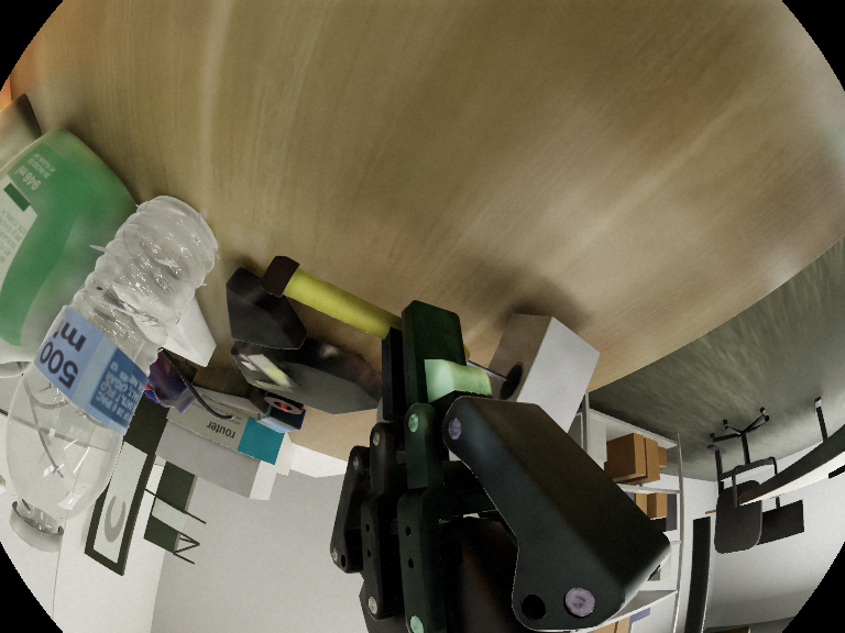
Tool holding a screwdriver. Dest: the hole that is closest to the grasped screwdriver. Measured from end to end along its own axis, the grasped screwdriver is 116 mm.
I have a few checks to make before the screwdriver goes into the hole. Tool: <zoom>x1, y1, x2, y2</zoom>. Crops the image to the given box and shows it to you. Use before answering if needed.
<zoom>440, 310, 560, 430</zoom>
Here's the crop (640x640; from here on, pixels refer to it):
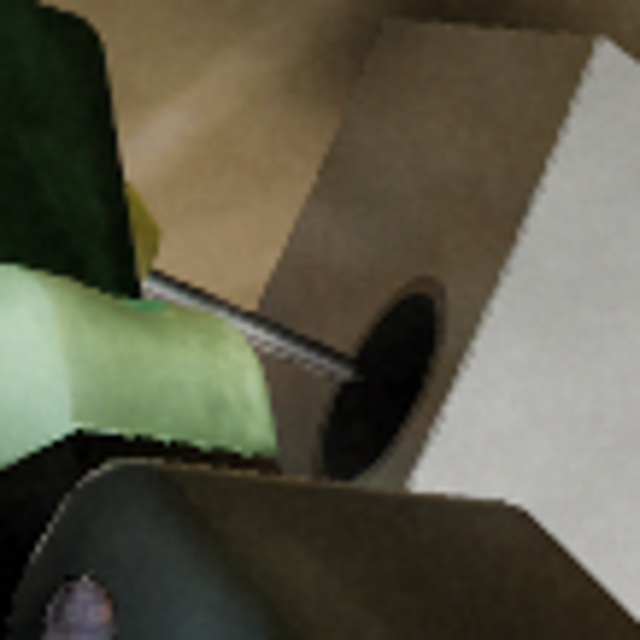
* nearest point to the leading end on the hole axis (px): [378, 387]
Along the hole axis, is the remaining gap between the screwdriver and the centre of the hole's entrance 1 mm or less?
yes
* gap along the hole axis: 0 mm
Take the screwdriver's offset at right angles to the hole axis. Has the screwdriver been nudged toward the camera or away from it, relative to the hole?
Away from it
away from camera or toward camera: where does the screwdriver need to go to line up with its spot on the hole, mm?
toward camera, 3 mm
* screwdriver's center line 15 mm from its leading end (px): [245, 325]
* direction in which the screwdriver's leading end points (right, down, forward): [0.82, 0.41, 0.41]
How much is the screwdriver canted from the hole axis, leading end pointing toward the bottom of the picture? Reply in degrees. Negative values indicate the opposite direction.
-2
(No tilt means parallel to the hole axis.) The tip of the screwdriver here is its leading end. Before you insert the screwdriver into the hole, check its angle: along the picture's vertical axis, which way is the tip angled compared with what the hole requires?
Up
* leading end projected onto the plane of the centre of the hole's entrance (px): [364, 377]
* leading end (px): [363, 377]
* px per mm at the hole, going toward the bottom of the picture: 11.3
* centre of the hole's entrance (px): [379, 387]
